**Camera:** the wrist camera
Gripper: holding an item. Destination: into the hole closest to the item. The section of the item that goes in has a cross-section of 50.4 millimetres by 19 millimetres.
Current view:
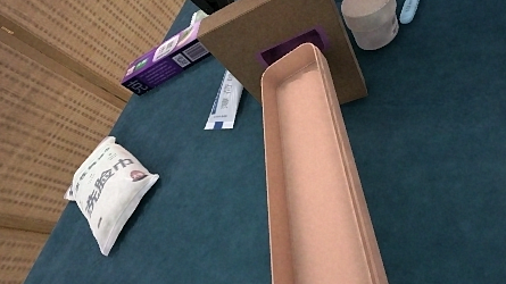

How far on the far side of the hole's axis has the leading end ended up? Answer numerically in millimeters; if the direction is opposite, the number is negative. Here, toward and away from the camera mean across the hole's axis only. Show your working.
Leading end at (292, 62), hole at (292, 51)
Gap along the axis ≈ 18.8 mm
Pushed straight in, it lands at (291, 46)
Its miss has a component of 4.7 px to the near side
Scale that way ≈ 1.04 px/mm
Offset = 4.7 / 1.04 = 4.5 mm
Answer: -4.5
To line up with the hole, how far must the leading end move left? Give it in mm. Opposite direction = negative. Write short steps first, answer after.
Leading end at (292, 62), hole at (292, 51)
Gap along the axis ≈ 18.8 mm
Pushed straight in, it lands at (291, 46)
Its miss has a component of 0.6 px left
Scale that way ≈ 1.23 px/mm
Offset = 0.6 / 1.23 = 0.5 mm
Answer: -0.5
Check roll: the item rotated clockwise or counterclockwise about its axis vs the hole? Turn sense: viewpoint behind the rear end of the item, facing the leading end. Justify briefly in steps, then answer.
Across its leading end, its midline runs from (273, 74) to (312, 49)
Matched to the hole, that would run from (271, 72) to (314, 51)
So it's rolled about 8° counterclockwise
Answer: Counterclockwise
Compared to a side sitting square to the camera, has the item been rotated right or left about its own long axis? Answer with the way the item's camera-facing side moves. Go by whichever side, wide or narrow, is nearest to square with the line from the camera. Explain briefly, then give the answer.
Across its leading end, its midline runs from (273, 74) to (312, 49)
Square to the camera, that would run from (268, 65) to (316, 58)
So it's rolled about 29° left
Answer: Left
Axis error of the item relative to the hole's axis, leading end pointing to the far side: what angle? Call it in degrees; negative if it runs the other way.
2
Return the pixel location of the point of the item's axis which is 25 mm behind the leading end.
(295, 85)
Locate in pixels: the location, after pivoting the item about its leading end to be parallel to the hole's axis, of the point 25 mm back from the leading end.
(292, 86)
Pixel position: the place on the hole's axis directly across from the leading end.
(292, 66)
